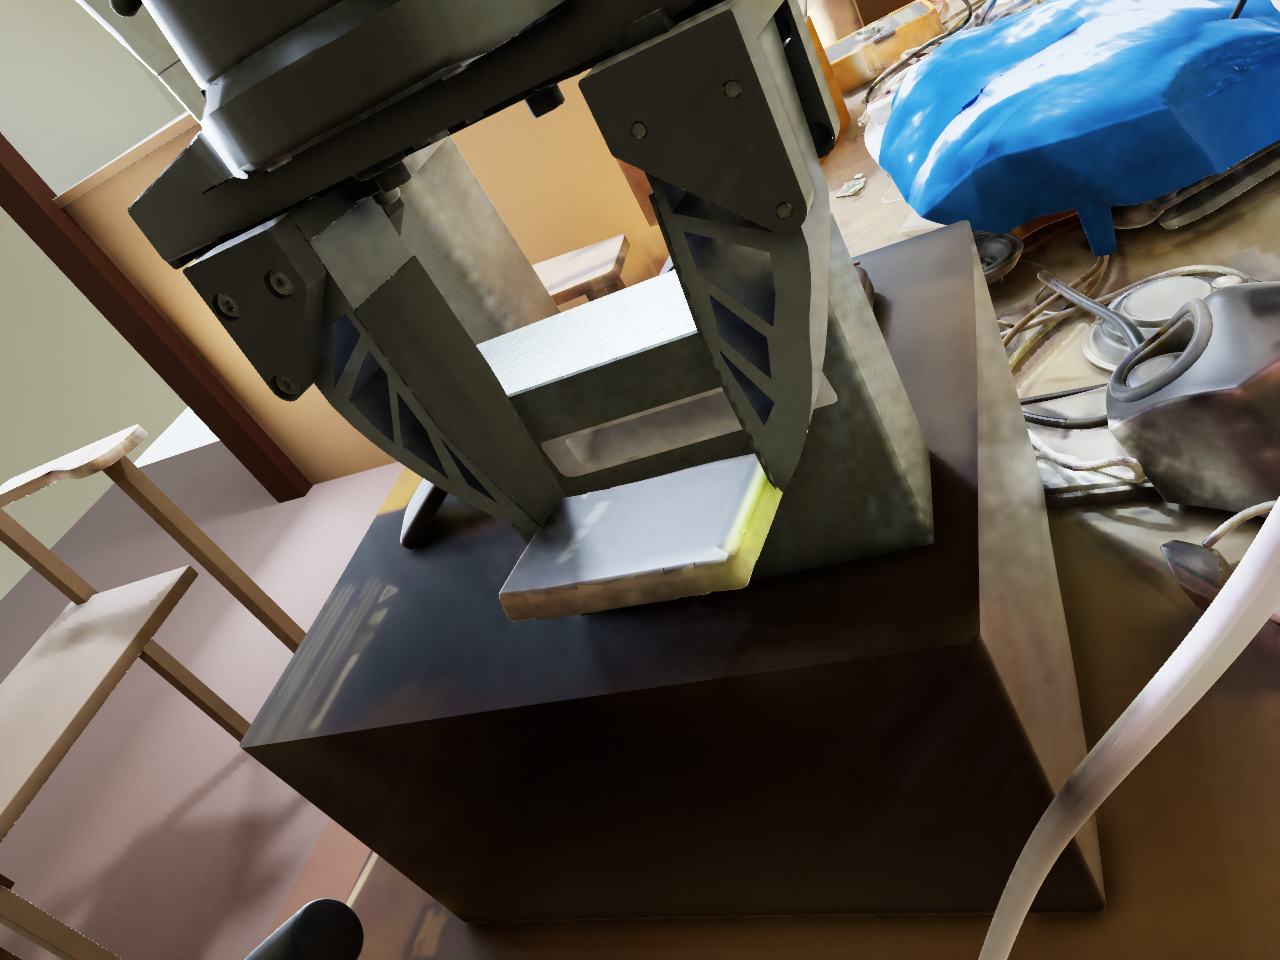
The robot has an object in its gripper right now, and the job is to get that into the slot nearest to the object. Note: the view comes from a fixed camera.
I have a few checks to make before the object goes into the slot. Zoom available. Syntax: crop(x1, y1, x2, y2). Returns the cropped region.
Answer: crop(410, 310, 870, 770)
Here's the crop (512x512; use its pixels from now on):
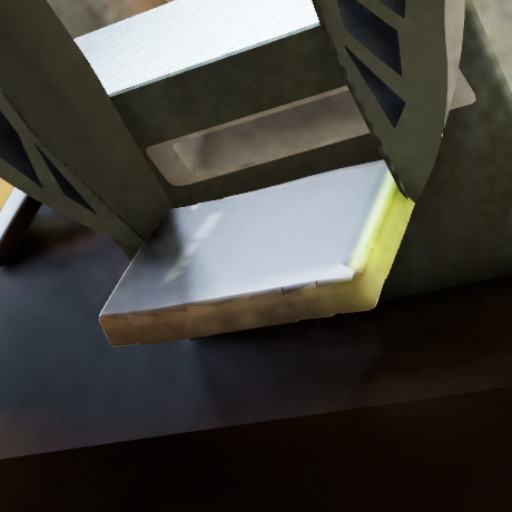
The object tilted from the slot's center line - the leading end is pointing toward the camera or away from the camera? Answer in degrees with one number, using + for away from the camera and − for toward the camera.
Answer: +5
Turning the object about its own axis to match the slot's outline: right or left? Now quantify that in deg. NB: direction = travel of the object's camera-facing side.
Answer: left, 1°
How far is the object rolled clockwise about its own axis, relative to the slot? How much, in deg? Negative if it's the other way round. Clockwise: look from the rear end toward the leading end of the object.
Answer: +1
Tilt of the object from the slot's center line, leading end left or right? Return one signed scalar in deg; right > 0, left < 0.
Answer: +5
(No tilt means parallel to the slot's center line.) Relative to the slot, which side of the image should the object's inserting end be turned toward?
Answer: Left
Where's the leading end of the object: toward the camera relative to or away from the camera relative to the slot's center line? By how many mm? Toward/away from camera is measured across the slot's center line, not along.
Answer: away, 0.1 mm
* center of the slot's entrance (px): (301, 126)
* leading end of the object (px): (284, 193)
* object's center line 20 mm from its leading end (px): (258, 253)
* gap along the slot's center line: 22.0 mm
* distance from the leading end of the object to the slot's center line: 0.2 mm
